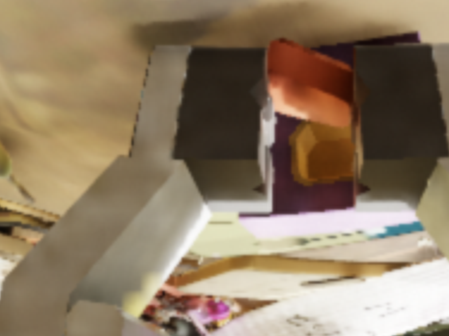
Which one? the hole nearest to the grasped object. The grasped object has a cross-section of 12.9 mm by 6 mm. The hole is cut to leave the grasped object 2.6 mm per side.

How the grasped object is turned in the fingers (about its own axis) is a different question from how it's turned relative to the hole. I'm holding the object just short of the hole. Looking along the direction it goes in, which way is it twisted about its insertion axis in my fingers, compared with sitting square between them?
Clockwise
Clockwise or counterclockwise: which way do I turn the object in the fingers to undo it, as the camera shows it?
counterclockwise
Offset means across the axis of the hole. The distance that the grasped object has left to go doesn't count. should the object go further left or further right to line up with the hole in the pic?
further right
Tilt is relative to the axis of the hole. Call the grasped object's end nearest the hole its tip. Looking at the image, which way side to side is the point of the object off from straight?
Left
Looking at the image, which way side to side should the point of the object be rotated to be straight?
Right
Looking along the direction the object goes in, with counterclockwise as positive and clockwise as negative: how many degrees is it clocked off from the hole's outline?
-20.3°
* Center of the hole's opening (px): [349, 146]
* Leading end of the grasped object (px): [314, 105]
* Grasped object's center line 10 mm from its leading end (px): [308, 74]
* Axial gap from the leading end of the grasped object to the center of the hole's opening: 17 mm
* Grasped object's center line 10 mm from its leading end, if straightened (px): [300, 71]
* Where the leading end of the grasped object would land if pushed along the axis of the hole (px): [332, 149]
